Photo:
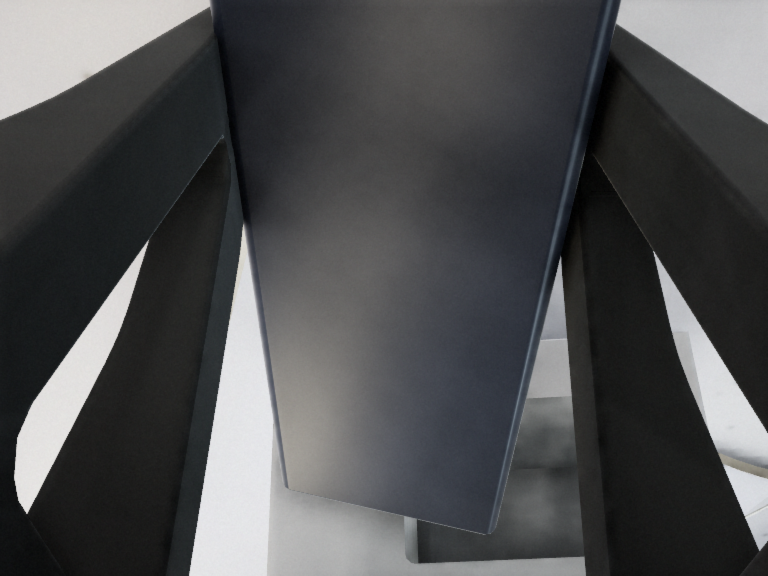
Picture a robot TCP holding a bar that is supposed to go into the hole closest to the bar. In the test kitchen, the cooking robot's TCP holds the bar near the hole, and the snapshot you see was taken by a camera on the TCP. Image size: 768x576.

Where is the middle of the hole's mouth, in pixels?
(506, 476)
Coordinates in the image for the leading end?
(404, 442)
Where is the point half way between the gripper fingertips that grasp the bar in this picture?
(408, 62)
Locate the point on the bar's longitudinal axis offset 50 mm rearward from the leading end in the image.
(415, 235)
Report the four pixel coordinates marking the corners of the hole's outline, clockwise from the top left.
(400, 405), (600, 394), (624, 554), (405, 564)
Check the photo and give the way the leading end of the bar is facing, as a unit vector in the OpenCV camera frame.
[-0.01, 0.65, 0.76]
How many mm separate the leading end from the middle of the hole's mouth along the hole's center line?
6.2 mm
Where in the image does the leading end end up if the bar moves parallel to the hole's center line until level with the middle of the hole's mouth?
(406, 455)
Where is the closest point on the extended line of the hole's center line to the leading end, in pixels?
(507, 464)
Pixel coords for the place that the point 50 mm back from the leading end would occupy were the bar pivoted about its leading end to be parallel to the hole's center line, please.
(372, 298)
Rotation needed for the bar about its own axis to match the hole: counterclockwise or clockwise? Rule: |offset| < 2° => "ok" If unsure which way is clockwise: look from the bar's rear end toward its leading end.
counterclockwise
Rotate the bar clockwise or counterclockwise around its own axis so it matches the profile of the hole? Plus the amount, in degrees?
counterclockwise, 14°
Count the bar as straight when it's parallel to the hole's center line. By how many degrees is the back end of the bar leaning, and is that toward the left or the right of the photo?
6°, toward the right.
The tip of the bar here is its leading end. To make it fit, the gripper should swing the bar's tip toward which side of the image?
Right
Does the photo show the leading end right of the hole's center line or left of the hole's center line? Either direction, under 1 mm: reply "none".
left
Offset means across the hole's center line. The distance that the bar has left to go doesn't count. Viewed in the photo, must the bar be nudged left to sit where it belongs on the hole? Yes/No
No
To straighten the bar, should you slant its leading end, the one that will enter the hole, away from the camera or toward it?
away
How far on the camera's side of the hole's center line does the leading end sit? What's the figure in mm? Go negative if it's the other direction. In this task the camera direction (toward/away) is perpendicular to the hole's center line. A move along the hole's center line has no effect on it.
-4.8
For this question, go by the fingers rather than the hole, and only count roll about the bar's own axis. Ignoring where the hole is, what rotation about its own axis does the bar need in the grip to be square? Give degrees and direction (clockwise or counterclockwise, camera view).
11° counterclockwise
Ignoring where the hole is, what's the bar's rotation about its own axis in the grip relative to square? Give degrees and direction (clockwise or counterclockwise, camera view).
11° clockwise
